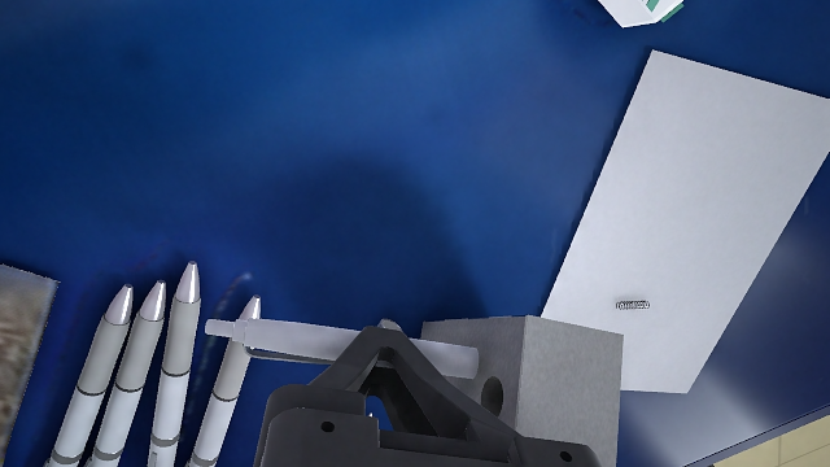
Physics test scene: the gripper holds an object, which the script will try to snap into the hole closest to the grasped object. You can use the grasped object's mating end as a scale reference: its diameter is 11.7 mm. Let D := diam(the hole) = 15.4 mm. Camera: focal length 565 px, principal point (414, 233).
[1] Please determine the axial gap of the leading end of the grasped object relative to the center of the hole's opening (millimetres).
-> 1.9 mm

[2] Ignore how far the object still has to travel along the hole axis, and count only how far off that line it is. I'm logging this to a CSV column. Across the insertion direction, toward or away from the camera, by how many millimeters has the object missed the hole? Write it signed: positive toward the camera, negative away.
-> -12.5

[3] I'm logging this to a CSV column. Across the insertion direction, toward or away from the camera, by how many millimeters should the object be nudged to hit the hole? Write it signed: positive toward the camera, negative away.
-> 12.5

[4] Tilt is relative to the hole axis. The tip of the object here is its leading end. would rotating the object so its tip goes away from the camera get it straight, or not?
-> yes

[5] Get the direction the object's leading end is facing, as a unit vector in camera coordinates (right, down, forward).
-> [0.97, 0.17, 0.19]

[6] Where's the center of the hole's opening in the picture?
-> (491, 398)

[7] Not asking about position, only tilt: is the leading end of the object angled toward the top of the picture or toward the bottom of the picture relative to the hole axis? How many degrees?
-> up, 1°

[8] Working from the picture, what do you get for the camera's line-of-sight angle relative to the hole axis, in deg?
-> 59°

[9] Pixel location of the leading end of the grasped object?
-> (473, 363)

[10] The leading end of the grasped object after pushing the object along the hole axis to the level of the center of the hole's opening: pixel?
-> (478, 364)
